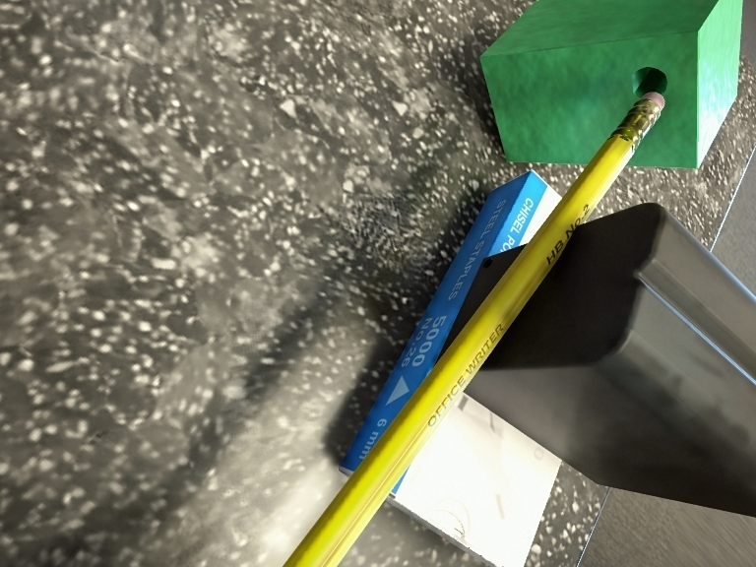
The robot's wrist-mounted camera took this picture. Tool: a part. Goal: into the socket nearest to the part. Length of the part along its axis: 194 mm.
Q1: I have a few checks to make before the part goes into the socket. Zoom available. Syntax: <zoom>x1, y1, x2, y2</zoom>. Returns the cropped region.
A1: <zoom>596, 50, 756, 210</zoom>
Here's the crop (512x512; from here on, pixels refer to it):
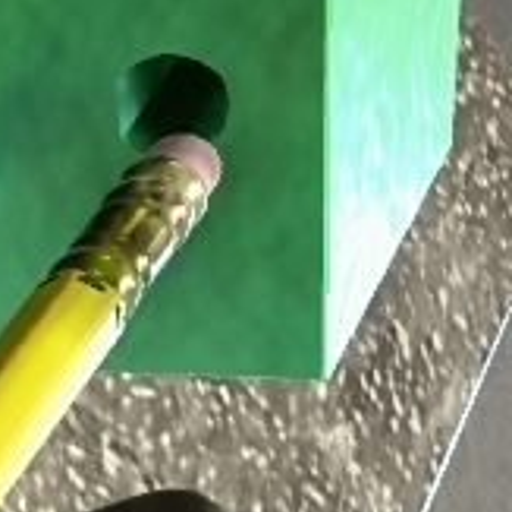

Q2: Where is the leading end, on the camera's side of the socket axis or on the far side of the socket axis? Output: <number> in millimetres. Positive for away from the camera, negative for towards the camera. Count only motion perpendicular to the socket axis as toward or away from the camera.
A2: 0.3

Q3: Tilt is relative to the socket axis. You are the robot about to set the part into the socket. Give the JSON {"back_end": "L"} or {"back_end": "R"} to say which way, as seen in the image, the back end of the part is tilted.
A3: {"back_end": "L"}

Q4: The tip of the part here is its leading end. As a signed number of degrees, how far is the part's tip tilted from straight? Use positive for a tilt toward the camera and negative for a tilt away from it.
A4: +5.9°

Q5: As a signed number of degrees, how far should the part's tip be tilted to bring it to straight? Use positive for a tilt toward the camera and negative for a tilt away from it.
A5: -5.9°

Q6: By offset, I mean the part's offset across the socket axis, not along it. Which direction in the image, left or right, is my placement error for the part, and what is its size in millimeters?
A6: Right, 3.8 mm

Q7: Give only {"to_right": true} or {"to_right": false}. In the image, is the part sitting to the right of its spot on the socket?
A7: {"to_right": true}
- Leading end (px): (186, 161)
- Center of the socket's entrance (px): (167, 107)
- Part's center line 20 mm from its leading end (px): (78, 308)
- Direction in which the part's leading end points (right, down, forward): [0.62, -0.71, 0.33]
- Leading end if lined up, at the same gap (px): (146, 138)
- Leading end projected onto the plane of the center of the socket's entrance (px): (206, 130)
